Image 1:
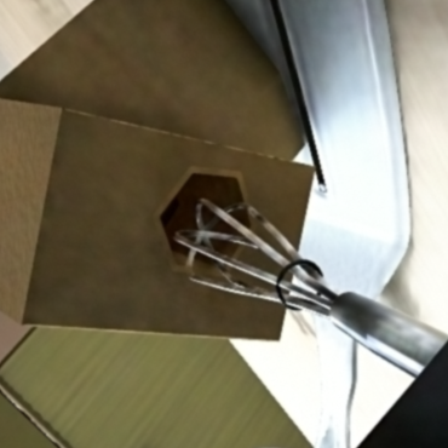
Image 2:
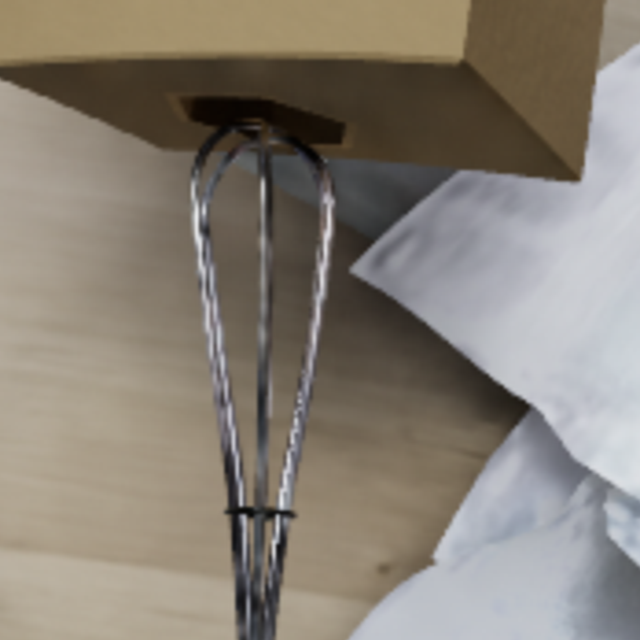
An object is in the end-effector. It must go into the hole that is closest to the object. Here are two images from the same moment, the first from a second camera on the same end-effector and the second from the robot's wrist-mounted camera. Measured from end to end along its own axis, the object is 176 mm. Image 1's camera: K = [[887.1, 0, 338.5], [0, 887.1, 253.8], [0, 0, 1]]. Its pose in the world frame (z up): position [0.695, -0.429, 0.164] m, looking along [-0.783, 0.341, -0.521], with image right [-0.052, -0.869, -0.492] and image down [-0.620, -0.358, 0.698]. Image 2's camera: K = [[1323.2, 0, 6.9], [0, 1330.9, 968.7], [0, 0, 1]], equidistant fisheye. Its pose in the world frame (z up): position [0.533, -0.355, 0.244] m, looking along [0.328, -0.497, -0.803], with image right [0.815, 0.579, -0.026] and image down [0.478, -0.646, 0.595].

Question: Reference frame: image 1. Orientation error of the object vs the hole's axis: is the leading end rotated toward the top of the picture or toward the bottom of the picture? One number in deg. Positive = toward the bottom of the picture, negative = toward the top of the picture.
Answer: -4
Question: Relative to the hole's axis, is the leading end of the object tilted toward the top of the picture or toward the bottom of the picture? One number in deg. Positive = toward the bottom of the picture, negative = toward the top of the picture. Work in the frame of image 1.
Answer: -4
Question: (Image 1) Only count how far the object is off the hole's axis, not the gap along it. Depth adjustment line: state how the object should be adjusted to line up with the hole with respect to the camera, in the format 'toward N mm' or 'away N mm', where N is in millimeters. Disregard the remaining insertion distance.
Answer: away 1 mm
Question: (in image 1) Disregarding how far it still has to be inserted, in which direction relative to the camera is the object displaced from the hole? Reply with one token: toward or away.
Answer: toward
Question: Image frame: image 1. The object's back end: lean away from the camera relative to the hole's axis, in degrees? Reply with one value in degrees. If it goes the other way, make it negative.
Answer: -10
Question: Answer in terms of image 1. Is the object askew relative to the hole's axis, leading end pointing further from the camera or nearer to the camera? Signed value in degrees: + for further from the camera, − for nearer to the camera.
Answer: 10
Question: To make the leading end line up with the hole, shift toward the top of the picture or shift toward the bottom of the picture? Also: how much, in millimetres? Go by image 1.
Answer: Up, 3 mm
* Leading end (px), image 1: (201, 233)
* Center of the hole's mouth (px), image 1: (207, 222)
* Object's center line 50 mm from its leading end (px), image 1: (304, 288)
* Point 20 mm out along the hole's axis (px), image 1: (260, 238)
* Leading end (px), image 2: (263, 120)
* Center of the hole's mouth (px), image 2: (263, 121)
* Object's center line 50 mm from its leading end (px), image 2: (258, 524)
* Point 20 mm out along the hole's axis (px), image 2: (239, 274)
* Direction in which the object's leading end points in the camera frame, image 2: [0.02, -0.96, -0.27]
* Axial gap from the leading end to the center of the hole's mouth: 1 mm
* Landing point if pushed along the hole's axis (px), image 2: (264, 115)
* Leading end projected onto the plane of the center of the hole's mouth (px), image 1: (199, 232)
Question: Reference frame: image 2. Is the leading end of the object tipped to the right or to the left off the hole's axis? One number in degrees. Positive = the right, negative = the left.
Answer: -8
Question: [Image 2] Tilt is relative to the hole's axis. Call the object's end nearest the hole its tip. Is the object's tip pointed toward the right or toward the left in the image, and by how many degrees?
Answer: Toward the left, 8°
